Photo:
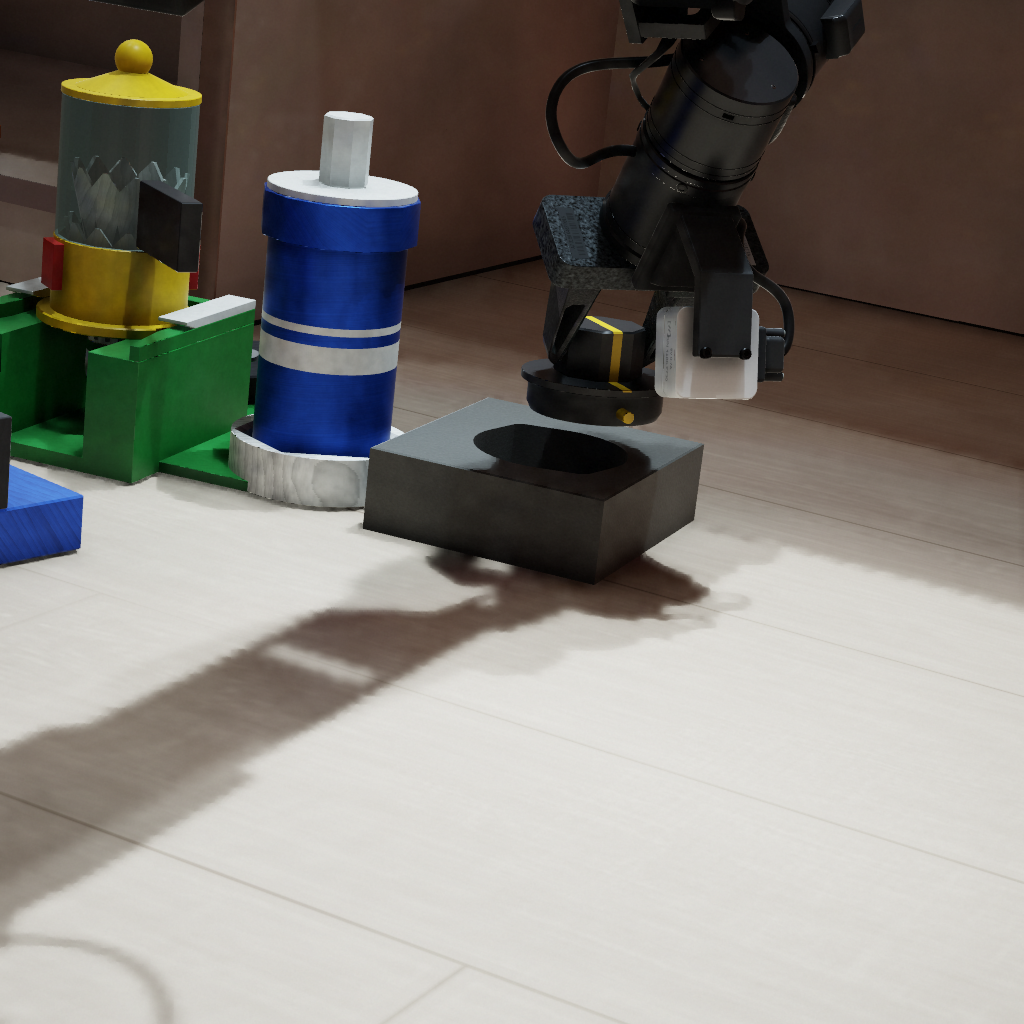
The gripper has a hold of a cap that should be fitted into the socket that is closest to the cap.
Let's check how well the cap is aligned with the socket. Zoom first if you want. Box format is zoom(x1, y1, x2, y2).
zoom(340, 250, 760, 670)
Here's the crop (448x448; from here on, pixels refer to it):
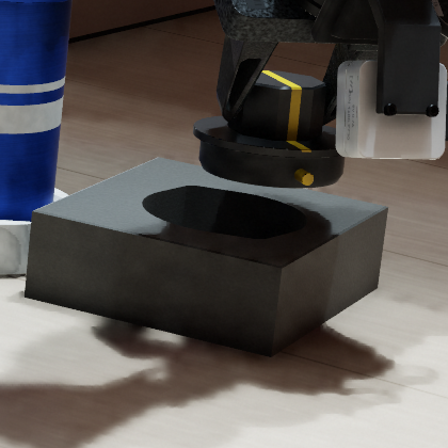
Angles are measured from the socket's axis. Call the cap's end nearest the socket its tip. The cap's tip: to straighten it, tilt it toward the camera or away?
Away, by 2°.
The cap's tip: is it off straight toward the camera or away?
Toward, by 2°.
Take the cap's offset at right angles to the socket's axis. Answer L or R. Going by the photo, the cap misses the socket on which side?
R
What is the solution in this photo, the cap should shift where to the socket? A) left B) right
A
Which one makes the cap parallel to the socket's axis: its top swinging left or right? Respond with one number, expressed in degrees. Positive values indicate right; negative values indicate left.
1
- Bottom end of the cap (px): (270, 172)
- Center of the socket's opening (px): (224, 211)
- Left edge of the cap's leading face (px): (200, 165)
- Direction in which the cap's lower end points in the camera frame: [-0.09, 0.96, 0.25]
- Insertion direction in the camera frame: [-0.11, 0.95, 0.29]
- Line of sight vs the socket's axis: 75°
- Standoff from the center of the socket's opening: 21.8 mm
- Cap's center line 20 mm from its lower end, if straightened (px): (275, 132)
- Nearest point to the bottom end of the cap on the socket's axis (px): (229, 168)
